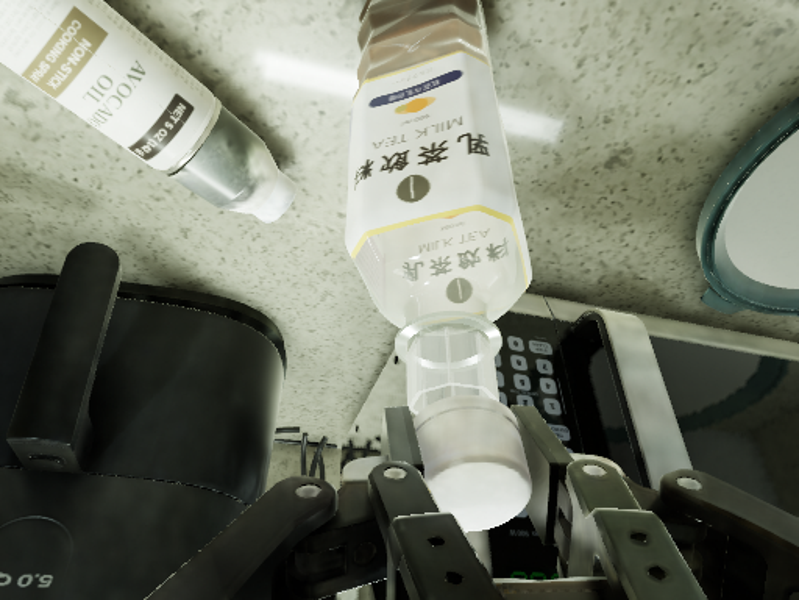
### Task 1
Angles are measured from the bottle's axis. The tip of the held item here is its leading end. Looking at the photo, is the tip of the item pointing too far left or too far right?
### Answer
It's pointing too far left.
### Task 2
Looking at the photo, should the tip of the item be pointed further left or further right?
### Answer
It should be pointed further right.
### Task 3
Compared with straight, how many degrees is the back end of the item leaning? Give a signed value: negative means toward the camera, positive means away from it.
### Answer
-15.7°
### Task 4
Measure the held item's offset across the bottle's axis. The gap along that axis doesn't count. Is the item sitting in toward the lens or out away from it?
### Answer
out
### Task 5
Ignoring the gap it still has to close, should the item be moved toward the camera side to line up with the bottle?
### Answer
Yes
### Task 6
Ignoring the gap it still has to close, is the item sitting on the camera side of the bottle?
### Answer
No
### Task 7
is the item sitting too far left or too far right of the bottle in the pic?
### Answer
too far right
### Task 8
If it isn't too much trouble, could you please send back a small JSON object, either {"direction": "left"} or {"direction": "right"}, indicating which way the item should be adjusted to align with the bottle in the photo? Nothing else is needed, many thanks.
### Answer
{"direction": "left"}
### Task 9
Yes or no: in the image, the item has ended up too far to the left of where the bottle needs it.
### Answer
No
